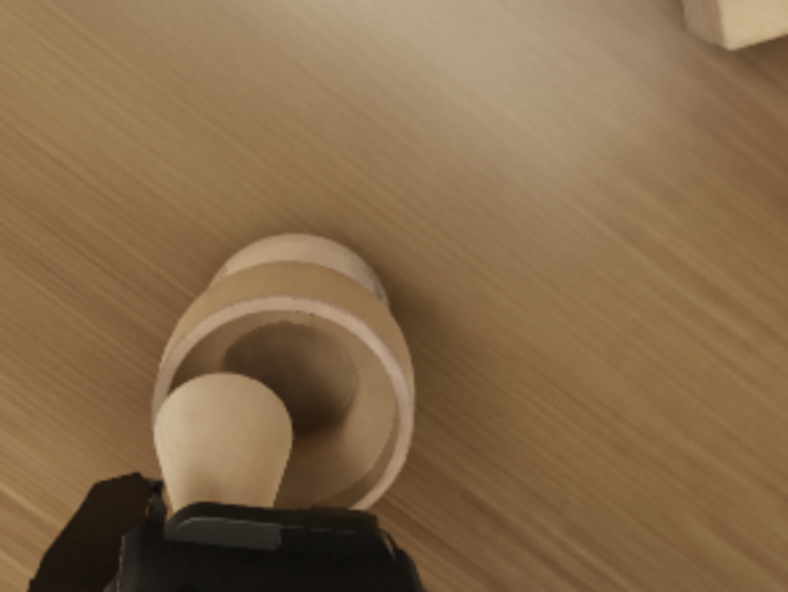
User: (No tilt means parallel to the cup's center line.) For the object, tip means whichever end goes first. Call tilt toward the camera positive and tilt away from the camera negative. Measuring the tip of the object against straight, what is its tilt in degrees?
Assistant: +4°
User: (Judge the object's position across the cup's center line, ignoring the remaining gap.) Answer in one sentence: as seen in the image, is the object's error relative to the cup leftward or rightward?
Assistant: Its error is leftward.
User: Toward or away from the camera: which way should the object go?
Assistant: Toward the camera
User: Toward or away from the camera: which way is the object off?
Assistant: Away from the camera
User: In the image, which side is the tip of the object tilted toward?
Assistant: Left
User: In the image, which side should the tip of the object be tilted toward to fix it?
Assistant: Right
